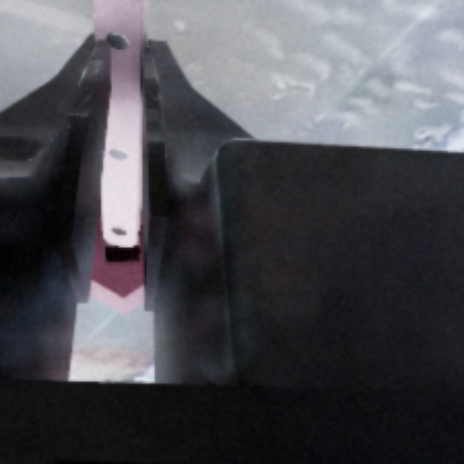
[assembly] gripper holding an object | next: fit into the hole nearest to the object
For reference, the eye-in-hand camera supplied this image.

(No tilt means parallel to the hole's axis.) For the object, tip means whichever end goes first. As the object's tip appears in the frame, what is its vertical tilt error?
Tip tilted down

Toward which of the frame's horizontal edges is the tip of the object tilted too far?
Toward the bottom edge

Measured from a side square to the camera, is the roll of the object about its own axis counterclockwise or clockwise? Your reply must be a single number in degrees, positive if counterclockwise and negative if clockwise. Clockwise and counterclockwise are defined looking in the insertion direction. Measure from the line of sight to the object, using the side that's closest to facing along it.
-14

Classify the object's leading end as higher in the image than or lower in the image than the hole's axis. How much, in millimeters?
3.7 mm higher

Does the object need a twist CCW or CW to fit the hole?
It needs a 15° twist CCW.

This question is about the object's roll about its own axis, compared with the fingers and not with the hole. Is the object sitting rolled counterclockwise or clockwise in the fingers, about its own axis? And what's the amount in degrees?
11° clockwise

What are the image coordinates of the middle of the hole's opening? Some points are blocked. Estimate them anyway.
[122, 248]

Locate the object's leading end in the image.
[121, 236]

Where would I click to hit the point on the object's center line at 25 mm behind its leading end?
[121, 200]

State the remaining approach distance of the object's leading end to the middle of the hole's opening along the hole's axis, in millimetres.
Unclear when looking along the axis: roughly 0 to 13 mm. A look from the side would settle it.

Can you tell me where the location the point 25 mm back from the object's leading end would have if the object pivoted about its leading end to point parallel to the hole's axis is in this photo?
[120, 216]
